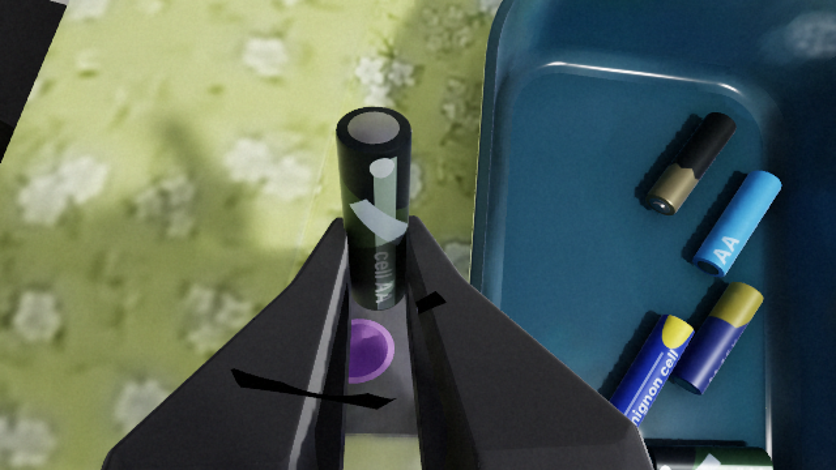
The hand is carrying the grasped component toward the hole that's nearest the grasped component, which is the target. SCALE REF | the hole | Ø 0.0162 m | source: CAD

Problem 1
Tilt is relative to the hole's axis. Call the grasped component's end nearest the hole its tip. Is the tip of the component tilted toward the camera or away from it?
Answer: away
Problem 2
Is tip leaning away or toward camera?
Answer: away
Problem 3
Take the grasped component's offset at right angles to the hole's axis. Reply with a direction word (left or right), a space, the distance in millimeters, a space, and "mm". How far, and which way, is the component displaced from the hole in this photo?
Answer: right 6.9 mm
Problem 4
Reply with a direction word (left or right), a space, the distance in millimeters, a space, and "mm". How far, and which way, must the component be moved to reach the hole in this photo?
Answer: left 6.9 mm
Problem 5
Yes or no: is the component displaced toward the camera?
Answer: No
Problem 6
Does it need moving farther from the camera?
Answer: No.
